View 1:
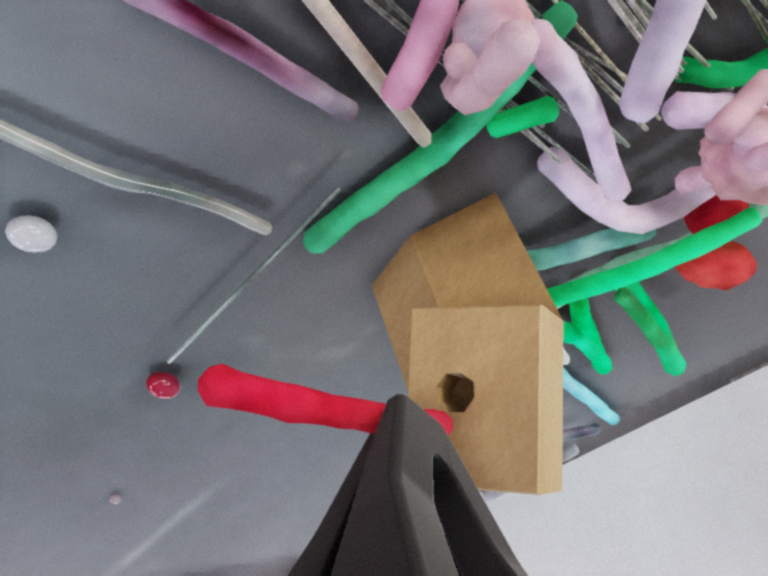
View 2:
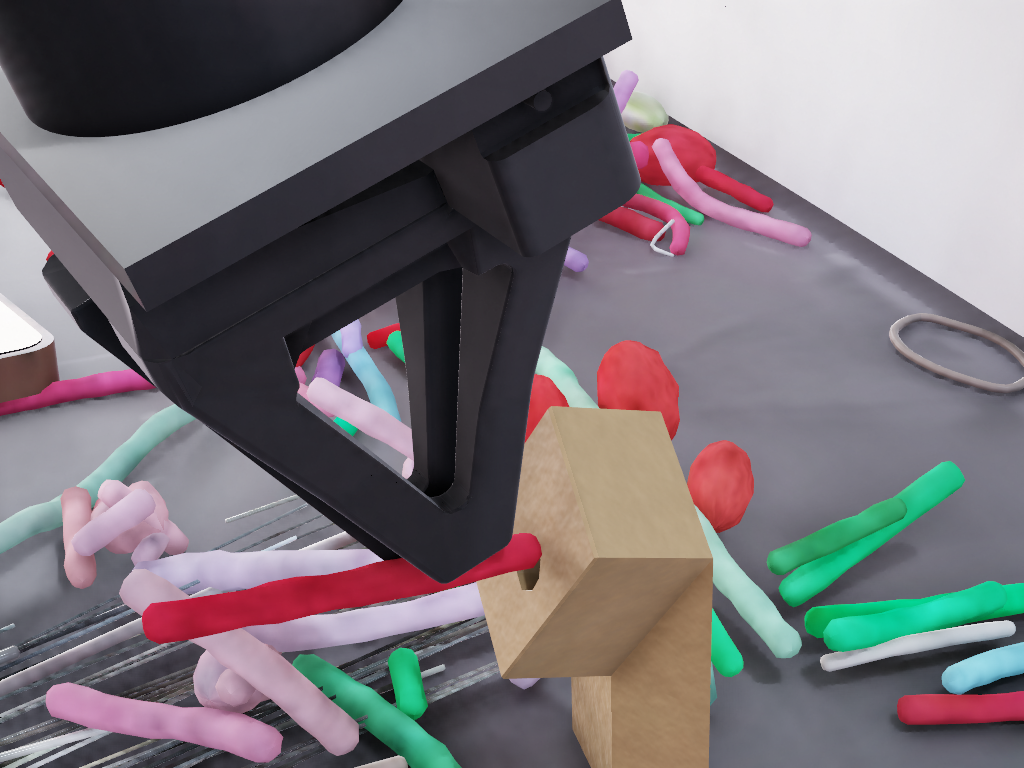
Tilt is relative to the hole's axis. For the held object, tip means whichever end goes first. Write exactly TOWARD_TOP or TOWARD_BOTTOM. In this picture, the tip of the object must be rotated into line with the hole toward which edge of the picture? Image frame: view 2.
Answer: TOWARD_BOTTOM

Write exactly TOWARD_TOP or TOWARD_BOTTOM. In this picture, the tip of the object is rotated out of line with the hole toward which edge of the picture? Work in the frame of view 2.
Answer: TOWARD_TOP

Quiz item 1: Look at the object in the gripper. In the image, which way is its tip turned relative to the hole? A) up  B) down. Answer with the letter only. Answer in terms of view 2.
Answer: A

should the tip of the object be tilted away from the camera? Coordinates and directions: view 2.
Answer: no

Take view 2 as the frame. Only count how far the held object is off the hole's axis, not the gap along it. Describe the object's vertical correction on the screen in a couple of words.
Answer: Move it down

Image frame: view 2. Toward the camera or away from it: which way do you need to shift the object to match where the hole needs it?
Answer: Away

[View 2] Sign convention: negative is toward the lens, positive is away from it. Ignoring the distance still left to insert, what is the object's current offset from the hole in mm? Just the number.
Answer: -7.0

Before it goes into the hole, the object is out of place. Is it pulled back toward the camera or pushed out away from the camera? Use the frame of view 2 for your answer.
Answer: Pulled back
